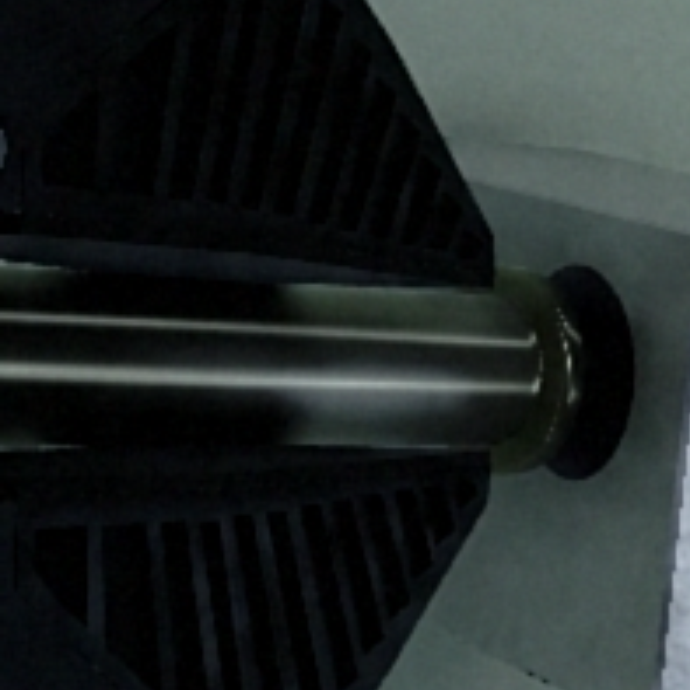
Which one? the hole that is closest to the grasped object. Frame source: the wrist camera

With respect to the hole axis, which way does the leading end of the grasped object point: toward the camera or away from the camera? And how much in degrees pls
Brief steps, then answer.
If it were straight, the grasped object would be seen about 60° from end-on
It's seen about 49° from end-on
Its back end leans 60 - 49 = 11° toward the camera, so its leading end points away from the camera
Answer: Away, 11°
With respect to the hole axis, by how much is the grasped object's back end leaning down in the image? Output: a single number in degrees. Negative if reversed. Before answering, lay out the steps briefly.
Leading end at [516, 370]
30 mm back along its center line: [219, 362]
If it were straight, that would be at [181, 366]
The difference has a component of 4.6 px up in the image
At about 12.34 px/mm, that's 4.6 / 12.34 = 0.4 mm
Its back end leans asin(0.4 / 30) = 1° that way, so its leading end points down in the image
Answer: -1
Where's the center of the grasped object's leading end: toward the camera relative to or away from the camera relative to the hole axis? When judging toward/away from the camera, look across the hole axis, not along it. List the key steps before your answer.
Leading end at [516, 370], hole at [574, 372]
Gap along the axis ≈ 4.8 mm
Pushed straight in, it lands at [563, 371]
Its miss has a component of 10.3 px away from the camera
Scale that way ≈ 5.89 px/mm
Offset = 10.3 / 5.89 = 1.7 mm
Answer: Away
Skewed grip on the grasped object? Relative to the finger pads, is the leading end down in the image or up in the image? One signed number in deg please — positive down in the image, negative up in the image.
0
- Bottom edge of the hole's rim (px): [573, 480]
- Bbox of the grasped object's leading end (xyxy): [446, 267, 589, 474]
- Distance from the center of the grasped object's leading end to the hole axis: 1.8 mm
